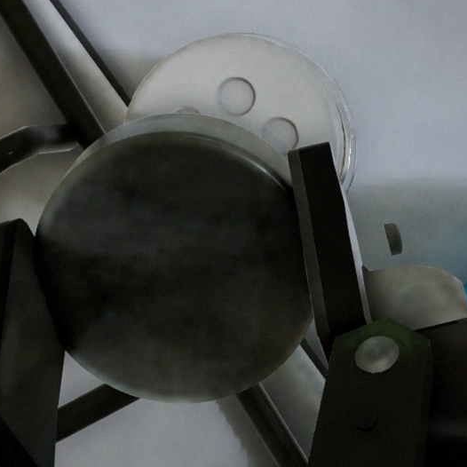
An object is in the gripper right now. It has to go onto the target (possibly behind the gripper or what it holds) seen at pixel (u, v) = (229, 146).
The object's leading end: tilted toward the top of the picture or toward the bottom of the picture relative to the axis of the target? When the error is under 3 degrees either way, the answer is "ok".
up
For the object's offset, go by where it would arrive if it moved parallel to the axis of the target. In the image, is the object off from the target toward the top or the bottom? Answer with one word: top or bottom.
bottom
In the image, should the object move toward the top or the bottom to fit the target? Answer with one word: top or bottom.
top
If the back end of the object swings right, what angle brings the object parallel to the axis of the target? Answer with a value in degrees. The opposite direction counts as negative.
-4
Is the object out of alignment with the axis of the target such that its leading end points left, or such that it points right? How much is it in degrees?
4 degrees left
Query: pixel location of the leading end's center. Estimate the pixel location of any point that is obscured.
(182, 244)
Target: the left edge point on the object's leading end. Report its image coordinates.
(49, 245)
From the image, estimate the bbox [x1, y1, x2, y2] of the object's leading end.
[49, 111, 319, 367]
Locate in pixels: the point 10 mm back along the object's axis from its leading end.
(176, 266)
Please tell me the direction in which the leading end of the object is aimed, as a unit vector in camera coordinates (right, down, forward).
[0.11, -0.31, 0.94]
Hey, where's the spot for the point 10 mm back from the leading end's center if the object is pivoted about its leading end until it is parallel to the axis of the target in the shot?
(172, 249)
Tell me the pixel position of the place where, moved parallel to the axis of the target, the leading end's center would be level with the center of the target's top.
(191, 240)
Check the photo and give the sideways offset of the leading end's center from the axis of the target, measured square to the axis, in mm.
17.6
